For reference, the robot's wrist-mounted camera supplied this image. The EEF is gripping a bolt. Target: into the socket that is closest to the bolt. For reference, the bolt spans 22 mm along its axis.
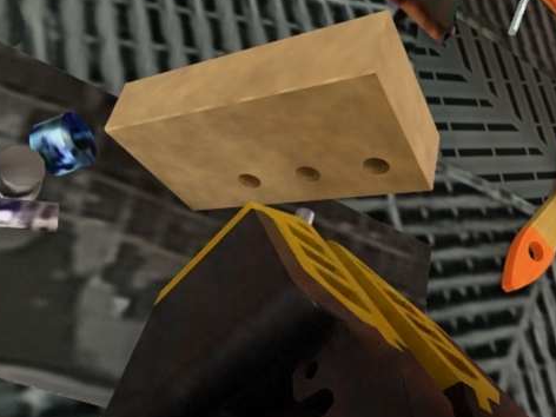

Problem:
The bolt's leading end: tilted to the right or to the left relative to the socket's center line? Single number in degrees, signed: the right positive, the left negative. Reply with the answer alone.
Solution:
2.7
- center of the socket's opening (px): (307, 174)
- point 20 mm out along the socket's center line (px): (293, 231)
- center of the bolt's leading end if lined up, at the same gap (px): (297, 213)
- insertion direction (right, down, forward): [0.24, -0.88, 0.42]
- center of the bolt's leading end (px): (305, 213)
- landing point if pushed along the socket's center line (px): (315, 173)
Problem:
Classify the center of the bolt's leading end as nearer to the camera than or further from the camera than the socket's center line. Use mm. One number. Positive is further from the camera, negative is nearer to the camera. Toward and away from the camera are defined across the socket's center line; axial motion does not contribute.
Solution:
-1
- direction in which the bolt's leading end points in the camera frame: [0.29, -0.84, 0.46]
